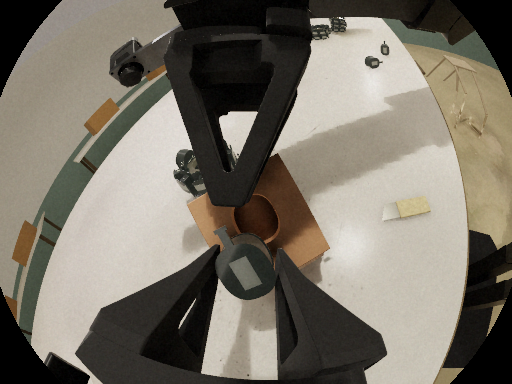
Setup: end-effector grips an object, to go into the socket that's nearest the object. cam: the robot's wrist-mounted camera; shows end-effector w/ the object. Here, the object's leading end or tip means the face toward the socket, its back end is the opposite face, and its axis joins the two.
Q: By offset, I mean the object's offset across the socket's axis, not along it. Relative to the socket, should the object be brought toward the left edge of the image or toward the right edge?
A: It should be brought toward the right edge.
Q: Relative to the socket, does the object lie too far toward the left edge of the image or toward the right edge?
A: It lies too far toward the left edge.
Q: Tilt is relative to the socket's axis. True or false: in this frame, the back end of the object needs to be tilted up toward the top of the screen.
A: True
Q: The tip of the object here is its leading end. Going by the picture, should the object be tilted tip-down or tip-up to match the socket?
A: tip-down
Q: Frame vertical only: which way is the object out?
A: Toward the bottom
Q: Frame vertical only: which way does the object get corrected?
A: Toward the top
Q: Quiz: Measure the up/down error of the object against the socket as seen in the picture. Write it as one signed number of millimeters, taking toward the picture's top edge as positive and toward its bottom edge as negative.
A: -23.0 mm
